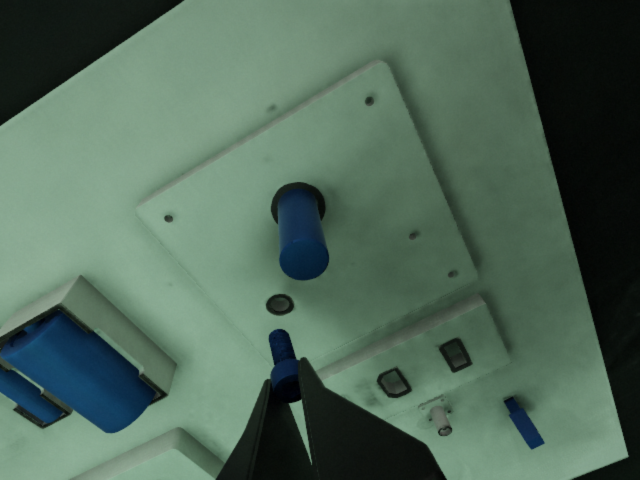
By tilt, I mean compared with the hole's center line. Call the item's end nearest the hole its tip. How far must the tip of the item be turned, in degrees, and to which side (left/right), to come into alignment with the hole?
8 degrees, right
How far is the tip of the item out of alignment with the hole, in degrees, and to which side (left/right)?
8 degrees, left
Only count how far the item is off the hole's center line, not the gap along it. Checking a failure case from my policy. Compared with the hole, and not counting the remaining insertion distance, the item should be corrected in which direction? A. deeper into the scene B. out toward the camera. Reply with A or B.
A
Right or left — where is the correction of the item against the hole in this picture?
Right
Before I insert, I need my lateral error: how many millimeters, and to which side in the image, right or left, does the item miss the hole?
0.9 mm, left
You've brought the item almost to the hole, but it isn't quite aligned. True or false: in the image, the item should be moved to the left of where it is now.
False
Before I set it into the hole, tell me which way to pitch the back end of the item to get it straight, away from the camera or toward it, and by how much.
Away from the camera by 4°
